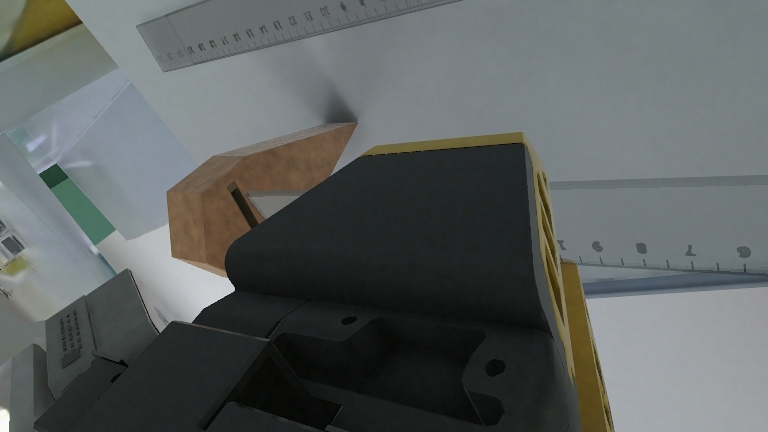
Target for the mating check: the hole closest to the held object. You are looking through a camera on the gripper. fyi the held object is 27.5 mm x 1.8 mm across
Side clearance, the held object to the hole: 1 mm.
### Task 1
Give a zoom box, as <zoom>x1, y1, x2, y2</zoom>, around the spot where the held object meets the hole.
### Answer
<zoom>170, 140, 300, 270</zoom>
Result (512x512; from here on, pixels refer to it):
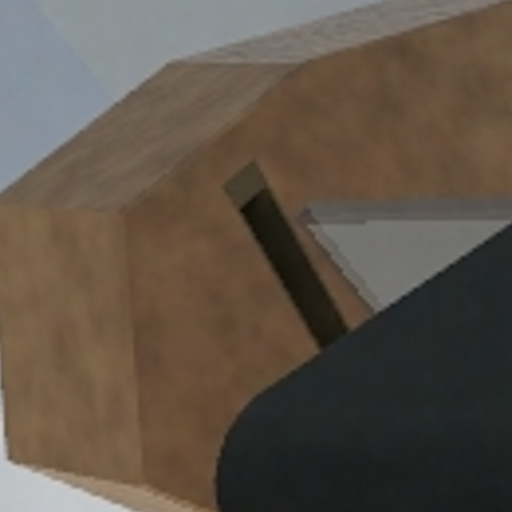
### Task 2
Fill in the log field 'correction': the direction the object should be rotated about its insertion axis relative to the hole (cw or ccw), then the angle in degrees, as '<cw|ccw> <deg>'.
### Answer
cw 7.8
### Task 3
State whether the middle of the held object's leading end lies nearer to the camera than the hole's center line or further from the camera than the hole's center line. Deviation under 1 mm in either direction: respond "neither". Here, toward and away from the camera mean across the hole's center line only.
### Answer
nearer
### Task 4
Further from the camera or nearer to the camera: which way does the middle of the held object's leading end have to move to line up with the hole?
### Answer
further
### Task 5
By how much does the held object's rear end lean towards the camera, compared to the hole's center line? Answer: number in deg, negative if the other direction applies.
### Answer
-0.4
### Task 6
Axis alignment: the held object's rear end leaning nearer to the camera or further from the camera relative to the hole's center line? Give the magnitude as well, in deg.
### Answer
0.4 degrees further
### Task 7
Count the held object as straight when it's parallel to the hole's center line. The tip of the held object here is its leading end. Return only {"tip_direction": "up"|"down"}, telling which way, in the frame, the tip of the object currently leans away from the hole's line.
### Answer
{"tip_direction": "down"}
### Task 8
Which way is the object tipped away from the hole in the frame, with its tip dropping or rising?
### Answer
dropping
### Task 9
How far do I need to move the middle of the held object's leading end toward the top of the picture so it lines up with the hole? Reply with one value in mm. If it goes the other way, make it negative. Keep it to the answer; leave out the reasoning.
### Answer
-0.7
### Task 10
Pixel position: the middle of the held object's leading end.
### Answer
(382, 317)
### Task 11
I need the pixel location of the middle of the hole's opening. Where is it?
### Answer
(322, 319)
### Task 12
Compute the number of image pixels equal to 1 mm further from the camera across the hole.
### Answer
8.1
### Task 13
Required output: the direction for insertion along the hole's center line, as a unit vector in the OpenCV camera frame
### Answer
[-0.79, -0.07, 0.62]
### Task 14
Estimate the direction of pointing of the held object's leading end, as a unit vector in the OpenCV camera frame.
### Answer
[-0.79, -0.01, 0.61]
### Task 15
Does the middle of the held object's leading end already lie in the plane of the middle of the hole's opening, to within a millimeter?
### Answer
no
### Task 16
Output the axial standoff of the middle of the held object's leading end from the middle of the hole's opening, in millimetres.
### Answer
16.4
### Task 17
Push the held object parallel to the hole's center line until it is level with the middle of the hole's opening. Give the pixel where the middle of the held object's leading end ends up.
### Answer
(270, 305)
